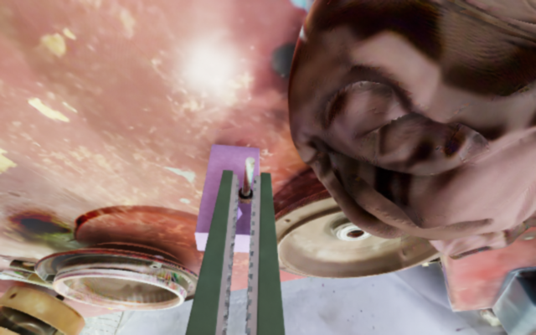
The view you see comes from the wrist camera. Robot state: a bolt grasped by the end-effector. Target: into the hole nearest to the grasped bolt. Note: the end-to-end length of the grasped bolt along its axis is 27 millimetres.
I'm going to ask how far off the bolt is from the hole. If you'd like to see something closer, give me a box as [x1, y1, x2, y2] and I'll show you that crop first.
[190, 150, 290, 250]
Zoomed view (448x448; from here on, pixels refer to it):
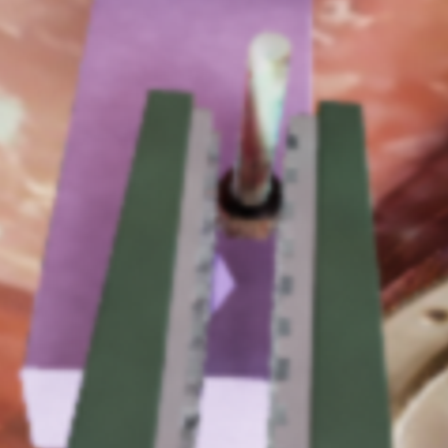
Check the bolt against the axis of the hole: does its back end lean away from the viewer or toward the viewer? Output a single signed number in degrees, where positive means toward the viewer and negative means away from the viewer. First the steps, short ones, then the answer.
Leading end at (247, 213)
20 mm back along its center line: (258, 93)
If it were straight, that would be at (259, 102)
The difference has a component of 9.3 px away from the viewer
At about 7.34 px/mm, that's 9.3 / 7.34 = 1.3 mm
Its back end leans asin(1.3 / 20) = 4° that way, so its leading end points toward the viewer
=> -4
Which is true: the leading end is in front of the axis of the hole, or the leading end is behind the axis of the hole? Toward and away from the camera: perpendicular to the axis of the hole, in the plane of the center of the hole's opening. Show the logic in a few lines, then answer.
Leading end at (247, 213), hole at (195, 281)
Gap along the axis ≈ 19.4 mm
Pushed straight in, it lands at (238, 299)
Its miss has a component of 14.6 px toward the viewer
Scale that way ≈ 6.77 px/mm
Offset = 14.6 / 6.77 = 2.2 mm
=> In front
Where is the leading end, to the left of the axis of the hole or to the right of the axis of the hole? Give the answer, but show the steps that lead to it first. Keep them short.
Leading end at (247, 213), hole at (195, 281)
Gap along the axis ≈ 19.4 mm
Pushed straight in, it lands at (238, 299)
Its miss has a component of 44.4 px to the right
Scale that way ≈ 7.84 px/mm
Offset = 44.4 / 7.84 = 5.7 mm
=> Right
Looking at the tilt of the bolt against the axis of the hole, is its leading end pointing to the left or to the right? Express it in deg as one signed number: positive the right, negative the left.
1
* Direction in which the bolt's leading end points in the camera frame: [-0.12, 0.71, 0.70]
